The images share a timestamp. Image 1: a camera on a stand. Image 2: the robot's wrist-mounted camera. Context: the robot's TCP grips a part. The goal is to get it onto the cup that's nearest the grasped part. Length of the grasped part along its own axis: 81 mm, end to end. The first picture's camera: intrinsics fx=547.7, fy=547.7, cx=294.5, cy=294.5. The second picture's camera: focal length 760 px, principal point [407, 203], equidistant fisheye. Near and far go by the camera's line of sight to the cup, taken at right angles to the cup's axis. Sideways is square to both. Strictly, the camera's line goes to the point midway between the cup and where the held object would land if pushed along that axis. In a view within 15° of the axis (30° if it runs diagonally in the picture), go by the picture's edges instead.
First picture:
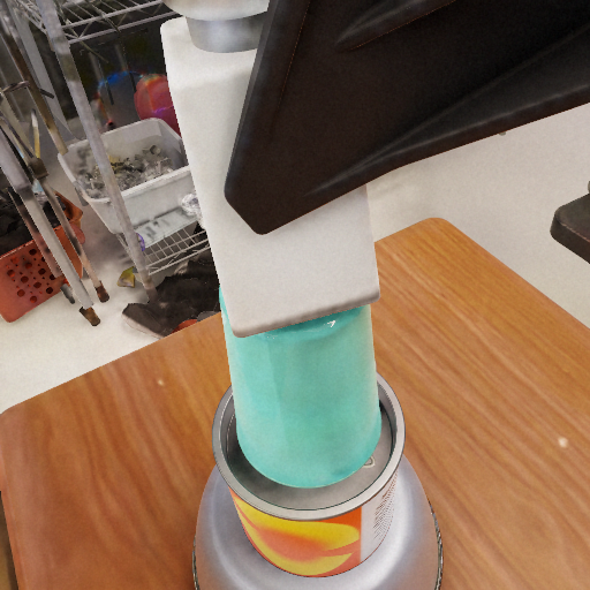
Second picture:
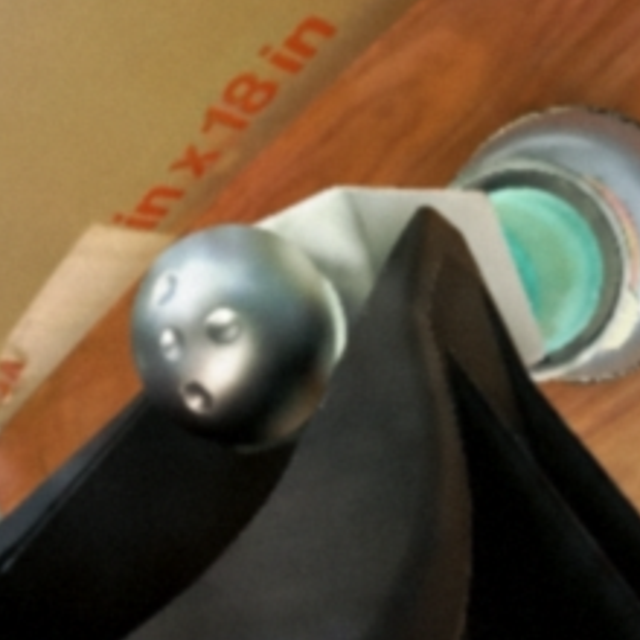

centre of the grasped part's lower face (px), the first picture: [292, 271]
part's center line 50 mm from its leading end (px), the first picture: [254, 78]
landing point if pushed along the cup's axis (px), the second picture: [444, 301]
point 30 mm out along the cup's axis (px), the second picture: [387, 320]
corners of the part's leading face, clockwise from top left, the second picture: [339, 252], [487, 188], [549, 357], [393, 410]
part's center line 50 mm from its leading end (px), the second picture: [315, 323]
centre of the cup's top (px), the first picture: [292, 279]
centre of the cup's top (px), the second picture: [444, 300]
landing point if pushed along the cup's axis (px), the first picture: [293, 279]
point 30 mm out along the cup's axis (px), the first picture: [281, 179]
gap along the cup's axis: 3.0 mm
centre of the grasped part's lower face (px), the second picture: [439, 303]
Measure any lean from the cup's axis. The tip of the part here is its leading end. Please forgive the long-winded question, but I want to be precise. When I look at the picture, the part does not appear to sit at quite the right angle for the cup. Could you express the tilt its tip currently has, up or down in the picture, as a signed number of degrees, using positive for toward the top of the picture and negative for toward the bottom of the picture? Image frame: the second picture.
-4°
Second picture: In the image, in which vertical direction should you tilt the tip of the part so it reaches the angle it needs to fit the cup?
Up
